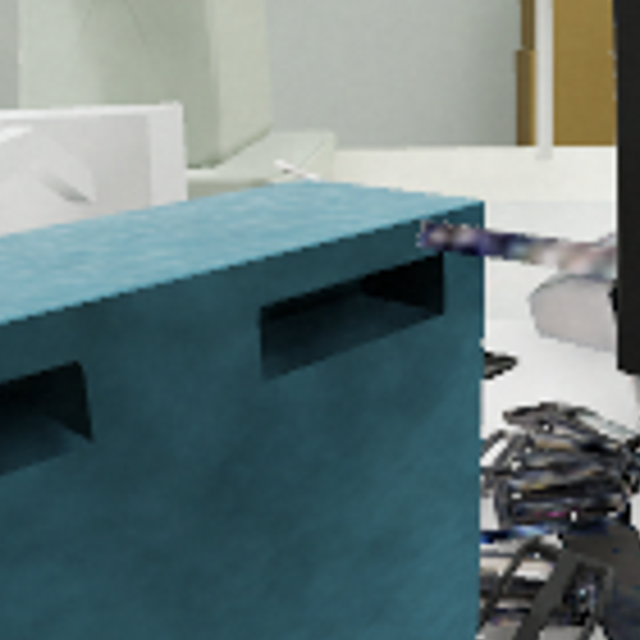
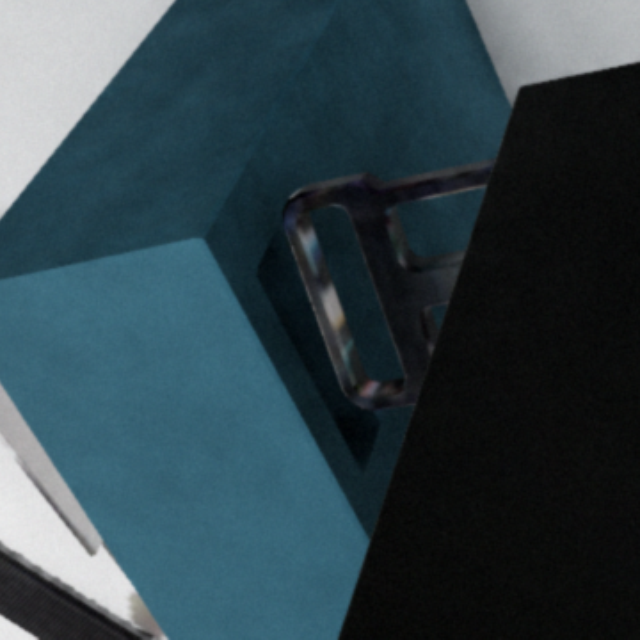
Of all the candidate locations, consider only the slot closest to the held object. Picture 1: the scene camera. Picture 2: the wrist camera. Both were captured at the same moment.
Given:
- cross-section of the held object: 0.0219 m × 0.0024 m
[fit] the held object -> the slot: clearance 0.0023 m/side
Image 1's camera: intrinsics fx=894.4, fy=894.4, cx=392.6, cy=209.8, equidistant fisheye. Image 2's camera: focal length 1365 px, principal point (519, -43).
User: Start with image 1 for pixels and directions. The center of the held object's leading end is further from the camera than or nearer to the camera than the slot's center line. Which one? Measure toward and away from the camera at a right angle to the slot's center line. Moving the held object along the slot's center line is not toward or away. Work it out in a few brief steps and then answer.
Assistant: Image 1: leading end at (475, 239), slot at (362, 310)
Image 2: leading end at (316, 304), slot at (321, 352)
Let g be the gap along the axis, d the offset away from image 1's camera, and s the offset downward in image 1
s ≈ -9.1 mm
In image 1 it looks 9.3 mm out along the axis: 0.76 g + 0.65 d + 0.04 s = 9.3
In image 2 it looks -4.3 mm across the axis (down is positive): -0.94 d - 0.33 s = -4.3
Solving: g = 6.1 mm, d = 7.8 mm
Answer: Further
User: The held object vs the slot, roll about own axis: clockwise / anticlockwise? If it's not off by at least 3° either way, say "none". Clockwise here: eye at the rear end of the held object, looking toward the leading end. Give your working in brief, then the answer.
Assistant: Across its leading end, its midline runs from (473, 250) to (477, 227)
Matched to the slot, that would run from (475, 250) to (475, 227)
So it's rolled about 14° clockwise
Answer: Clockwise
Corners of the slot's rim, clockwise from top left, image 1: (257, 307), (445, 250), (445, 313), (262, 383)
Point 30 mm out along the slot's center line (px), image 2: (604, 301)
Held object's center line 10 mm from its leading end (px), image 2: (414, 284)
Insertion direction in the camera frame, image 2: [-0.93, 0.24, 0.29]
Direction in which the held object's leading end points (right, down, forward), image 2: [-0.92, 0.25, 0.29]
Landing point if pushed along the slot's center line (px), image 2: (258, 315)
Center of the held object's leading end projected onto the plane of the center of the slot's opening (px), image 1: (427, 231)
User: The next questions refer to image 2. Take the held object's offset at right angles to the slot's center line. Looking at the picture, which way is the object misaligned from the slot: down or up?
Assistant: Up
